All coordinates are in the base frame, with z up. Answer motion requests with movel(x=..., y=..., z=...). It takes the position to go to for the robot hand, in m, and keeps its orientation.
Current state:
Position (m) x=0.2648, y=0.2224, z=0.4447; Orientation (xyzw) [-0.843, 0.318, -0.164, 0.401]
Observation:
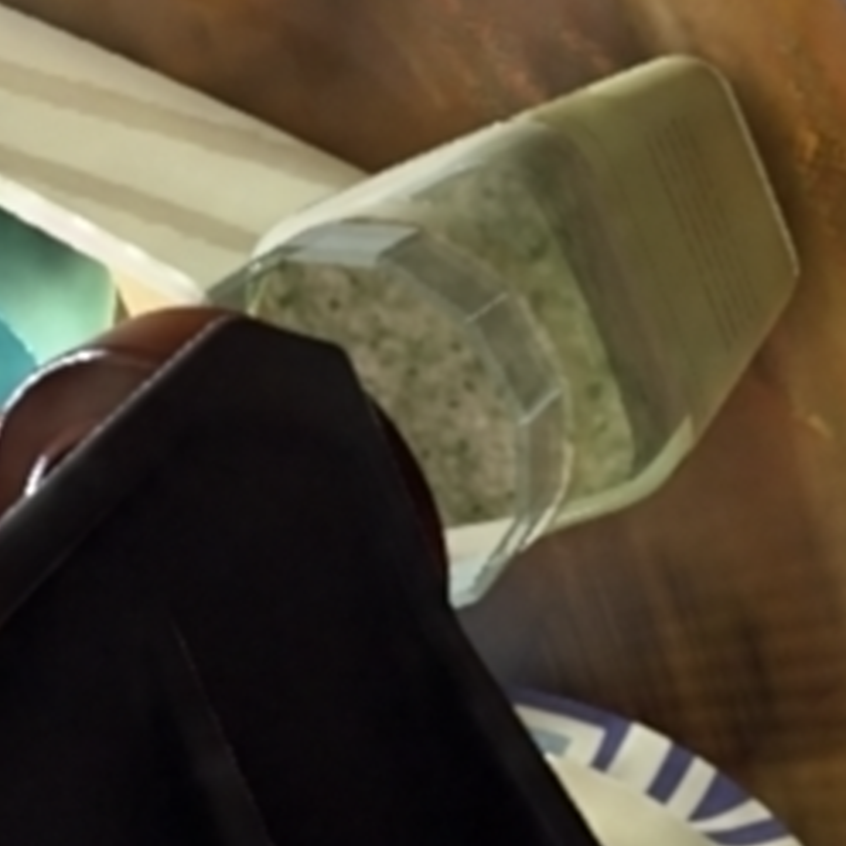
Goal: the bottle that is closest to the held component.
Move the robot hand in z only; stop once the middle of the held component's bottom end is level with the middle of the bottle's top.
movel(x=0.2648, y=0.2224, z=0.4367)
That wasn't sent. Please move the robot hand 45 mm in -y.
movel(x=0.2648, y=0.1774, z=0.4447)
